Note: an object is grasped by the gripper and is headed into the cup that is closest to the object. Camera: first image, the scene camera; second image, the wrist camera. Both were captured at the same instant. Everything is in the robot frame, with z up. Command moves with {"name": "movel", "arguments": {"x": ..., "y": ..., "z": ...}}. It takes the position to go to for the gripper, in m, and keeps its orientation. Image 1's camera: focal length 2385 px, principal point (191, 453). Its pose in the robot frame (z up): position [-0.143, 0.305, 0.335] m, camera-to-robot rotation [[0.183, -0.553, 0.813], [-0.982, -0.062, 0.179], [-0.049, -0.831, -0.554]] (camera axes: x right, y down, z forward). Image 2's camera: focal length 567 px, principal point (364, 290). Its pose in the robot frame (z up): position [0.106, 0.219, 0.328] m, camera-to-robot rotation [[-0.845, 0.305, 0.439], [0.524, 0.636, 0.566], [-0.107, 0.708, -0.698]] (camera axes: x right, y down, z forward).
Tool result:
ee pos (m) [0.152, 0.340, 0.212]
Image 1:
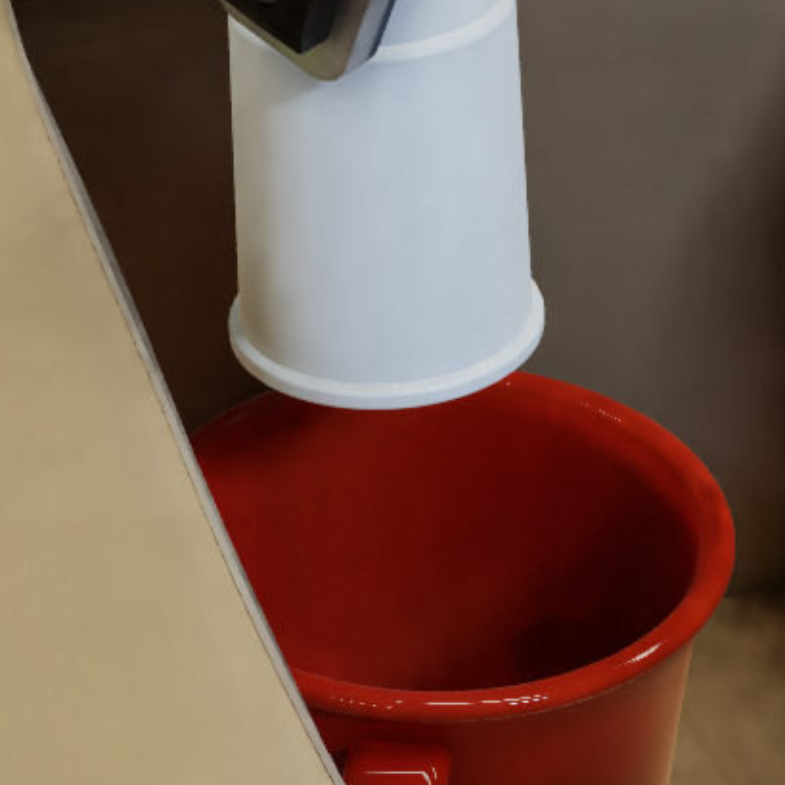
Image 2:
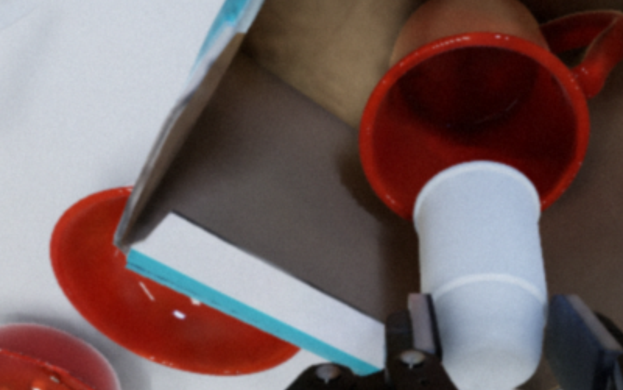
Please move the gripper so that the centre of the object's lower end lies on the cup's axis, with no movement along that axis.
{"name": "movel", "arguments": {"x": 0.150, "y": 0.333, "z": 0.212}}
